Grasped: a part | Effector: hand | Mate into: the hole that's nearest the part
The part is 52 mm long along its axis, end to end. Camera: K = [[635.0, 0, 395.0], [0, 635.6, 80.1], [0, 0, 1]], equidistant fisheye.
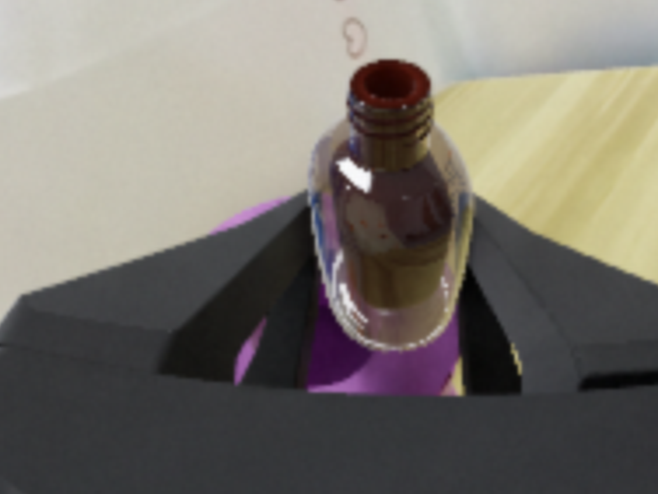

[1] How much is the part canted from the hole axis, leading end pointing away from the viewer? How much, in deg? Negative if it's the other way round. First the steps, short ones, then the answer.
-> Leading end at (388, 287)
50 mm back along its center line: (390, 95)
If it were straight, that would be at (389, 114)
The difference has a component of 20.6 px away from the viewer
At about 4.89 px/mm, that's 20.6 / 4.89 = 4.2 mm
Its tail end leans asin(4.2 / 50) = 5° that way, so its leading end points toward the viewer
Answer: -5
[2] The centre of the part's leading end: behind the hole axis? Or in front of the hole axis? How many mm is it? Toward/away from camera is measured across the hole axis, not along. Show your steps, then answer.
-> Leading end at (388, 287), hole at (309, 312)
Gap along the axis ≈ 13.5 mm
Pushed straight in, it lands at (388, 316)
Its miss has a component of 10.9 px toward the viewer
Scale that way ≈ 3.98 px/mm
Offset = 10.9 / 3.98 = 2.7 mm
Answer: In front, 2.7 mm
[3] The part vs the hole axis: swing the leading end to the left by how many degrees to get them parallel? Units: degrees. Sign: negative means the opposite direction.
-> -1
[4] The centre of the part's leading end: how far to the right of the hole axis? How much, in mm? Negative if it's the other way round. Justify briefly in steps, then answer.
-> Leading end at (388, 287), hole at (309, 312)
Gap along the axis ≈ 13.5 mm
Pushed straight in, it lands at (388, 316)
Its miss has a component of 77.8 px to the right
Scale that way ≈ 4.53 px/mm
Offset = 77.8 / 4.53 = 17.2 mm
Answer: 17.2
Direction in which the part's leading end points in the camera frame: [-0.01, 0.79, 0.61]
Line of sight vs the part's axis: 34 degrees
